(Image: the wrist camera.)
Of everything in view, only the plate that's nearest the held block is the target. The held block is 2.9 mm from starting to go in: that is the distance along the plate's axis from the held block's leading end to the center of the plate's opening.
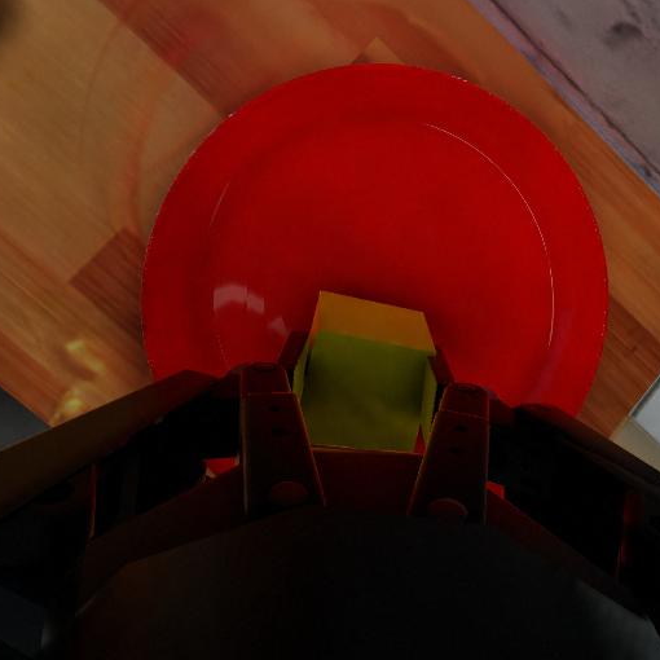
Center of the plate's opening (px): [391, 296]
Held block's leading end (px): [360, 352]
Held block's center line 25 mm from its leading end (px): [370, 371]
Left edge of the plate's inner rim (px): [146, 299]
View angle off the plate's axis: 11 degrees
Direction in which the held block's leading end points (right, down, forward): [-0.15, -0.03, 0.99]
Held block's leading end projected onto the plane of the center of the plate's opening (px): [359, 351]
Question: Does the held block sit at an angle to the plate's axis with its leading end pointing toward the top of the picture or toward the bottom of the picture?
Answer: Up
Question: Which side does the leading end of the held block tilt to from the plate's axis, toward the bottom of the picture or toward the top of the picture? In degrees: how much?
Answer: Up, 3 degrees
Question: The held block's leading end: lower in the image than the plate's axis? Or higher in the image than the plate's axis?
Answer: Lower
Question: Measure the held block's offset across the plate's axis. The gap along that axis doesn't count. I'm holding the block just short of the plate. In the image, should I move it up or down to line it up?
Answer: up
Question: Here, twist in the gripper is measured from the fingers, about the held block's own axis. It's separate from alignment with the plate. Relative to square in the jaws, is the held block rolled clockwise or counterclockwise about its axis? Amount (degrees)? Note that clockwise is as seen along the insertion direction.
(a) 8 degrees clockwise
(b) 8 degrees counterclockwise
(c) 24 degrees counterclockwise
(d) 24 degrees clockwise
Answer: a
